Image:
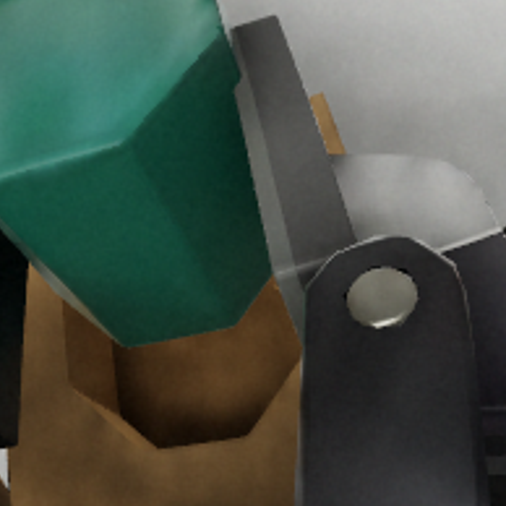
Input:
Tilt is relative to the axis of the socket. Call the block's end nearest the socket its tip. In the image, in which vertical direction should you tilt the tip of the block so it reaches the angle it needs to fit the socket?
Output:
Up
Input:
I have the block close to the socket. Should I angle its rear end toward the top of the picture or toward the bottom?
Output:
Bottom
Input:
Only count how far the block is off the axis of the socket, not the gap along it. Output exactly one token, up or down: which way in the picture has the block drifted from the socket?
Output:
up
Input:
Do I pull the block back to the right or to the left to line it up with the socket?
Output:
left
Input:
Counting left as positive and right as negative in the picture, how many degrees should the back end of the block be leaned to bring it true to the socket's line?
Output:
-3°
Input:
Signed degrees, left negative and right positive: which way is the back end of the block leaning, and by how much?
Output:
-3°
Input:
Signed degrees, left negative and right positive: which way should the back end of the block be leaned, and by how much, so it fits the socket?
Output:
+3°
